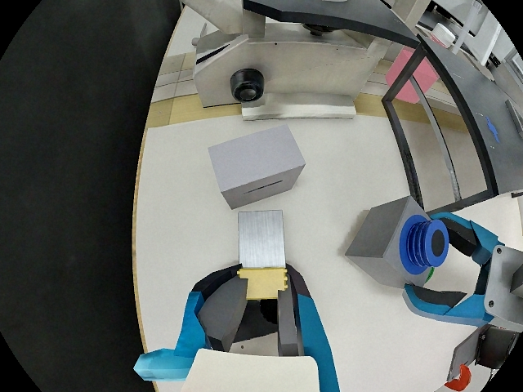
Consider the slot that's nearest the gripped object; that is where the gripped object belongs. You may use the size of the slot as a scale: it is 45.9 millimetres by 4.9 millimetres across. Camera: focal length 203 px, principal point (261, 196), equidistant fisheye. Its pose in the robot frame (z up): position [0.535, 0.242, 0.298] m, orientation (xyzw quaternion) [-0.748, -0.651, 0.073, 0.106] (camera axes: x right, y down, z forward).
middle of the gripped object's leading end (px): (260, 211)
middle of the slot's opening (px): (262, 187)
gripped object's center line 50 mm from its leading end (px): (262, 261)
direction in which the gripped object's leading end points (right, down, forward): [-0.04, -0.94, 0.35]
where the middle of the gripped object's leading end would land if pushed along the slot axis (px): (252, 190)
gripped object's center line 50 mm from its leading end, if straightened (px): (277, 258)
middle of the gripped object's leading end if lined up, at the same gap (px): (270, 207)
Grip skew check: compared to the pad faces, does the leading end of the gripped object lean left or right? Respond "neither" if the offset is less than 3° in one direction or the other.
neither
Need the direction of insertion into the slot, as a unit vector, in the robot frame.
[-0.98, -0.20, 0.00]
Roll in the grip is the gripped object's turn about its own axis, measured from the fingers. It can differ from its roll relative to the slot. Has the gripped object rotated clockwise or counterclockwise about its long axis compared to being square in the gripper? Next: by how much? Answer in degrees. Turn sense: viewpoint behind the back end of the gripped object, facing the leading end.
0°
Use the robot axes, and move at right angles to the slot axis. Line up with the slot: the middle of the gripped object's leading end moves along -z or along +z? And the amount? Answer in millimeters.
Can't tell exactly from this view: somewhere between 7.0 mm -z and 8.0 mm +z. I'd look again from closer, or from another side.
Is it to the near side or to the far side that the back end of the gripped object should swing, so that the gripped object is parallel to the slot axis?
far side
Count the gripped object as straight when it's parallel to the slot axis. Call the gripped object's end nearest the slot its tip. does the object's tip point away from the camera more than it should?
yes
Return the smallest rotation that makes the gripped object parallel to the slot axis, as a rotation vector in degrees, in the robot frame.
[-1, 6, 18]
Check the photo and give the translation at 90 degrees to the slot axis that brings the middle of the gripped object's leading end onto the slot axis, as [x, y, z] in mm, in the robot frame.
[-2.1, 10.3, -1.3]
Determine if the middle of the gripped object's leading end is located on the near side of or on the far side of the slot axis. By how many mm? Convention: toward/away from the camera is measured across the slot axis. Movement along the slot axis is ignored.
Unclear from this view: probably between 8.0 mm to the near side and 9.0 mm to the far side. A closer look or another angle would help.
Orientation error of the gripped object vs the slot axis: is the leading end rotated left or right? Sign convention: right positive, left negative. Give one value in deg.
17
